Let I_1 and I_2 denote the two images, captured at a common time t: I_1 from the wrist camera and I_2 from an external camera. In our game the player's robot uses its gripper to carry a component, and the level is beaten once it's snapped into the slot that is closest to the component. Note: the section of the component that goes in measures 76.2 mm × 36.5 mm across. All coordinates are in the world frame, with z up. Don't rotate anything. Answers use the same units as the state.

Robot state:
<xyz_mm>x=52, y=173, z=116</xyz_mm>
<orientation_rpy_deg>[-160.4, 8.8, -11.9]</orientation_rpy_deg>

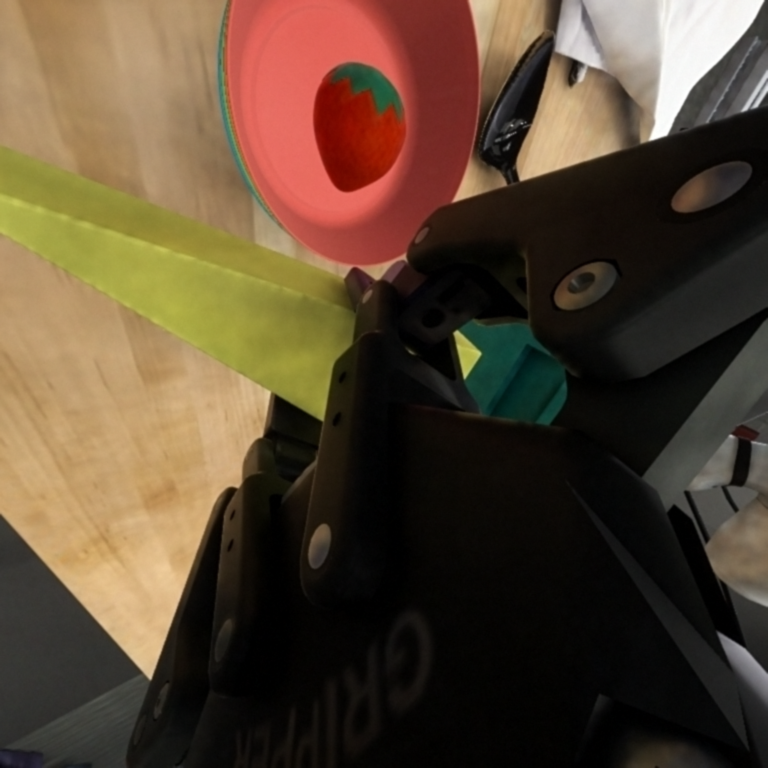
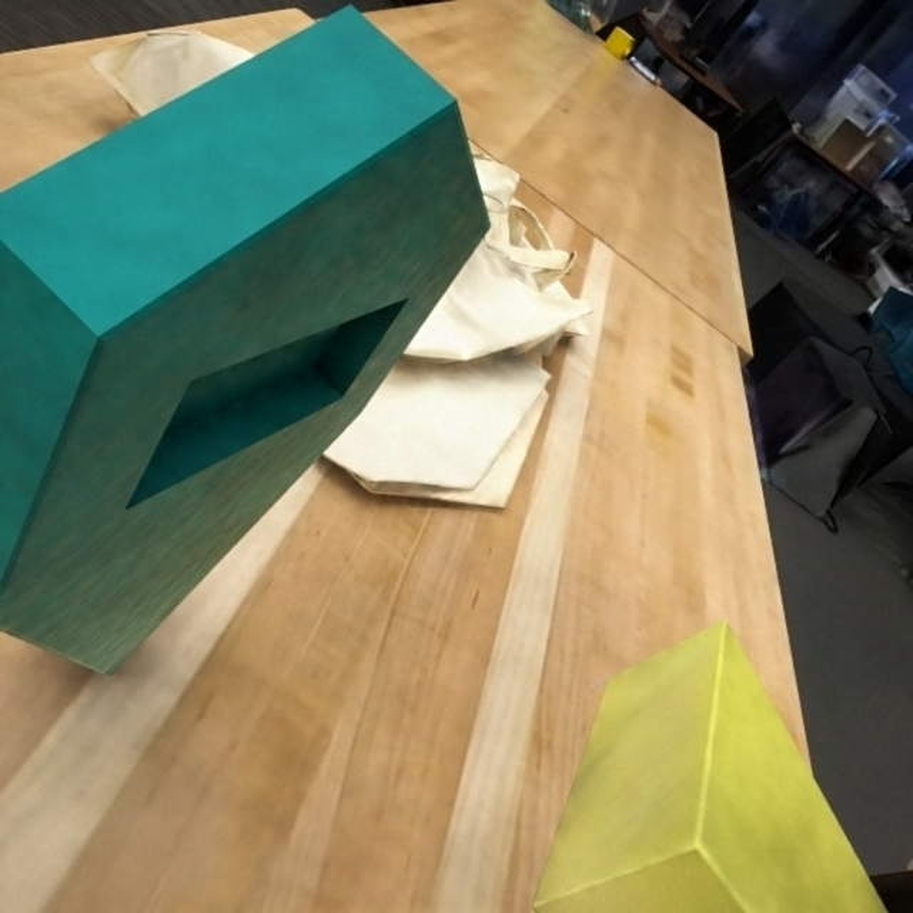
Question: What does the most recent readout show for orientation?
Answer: [-160.4, 8.8, -11.9]
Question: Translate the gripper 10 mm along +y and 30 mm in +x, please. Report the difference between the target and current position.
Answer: x=30, y=10, z=0
